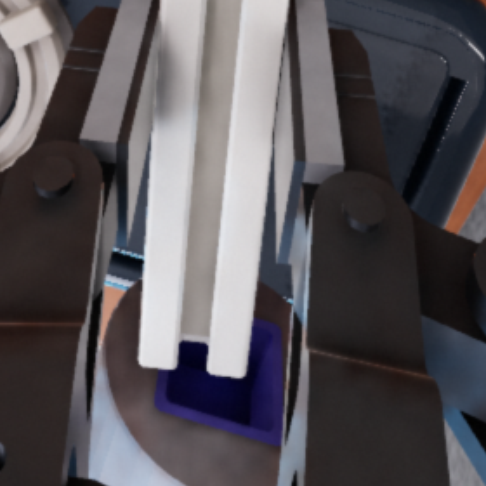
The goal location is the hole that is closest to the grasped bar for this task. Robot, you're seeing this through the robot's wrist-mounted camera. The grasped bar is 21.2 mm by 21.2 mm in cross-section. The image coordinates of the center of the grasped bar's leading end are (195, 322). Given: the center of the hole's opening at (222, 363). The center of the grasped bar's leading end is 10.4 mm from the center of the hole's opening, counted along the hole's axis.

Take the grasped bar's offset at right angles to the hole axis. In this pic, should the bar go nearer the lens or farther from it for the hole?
Farther
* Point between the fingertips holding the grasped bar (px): (219, 53)
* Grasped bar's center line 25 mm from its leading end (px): (204, 223)
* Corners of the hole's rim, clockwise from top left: (178, 303), (272, 331), (273, 433), (164, 401)
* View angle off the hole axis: 41°
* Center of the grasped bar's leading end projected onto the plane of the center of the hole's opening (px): (182, 359)
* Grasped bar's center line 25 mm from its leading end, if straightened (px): (229, 227)
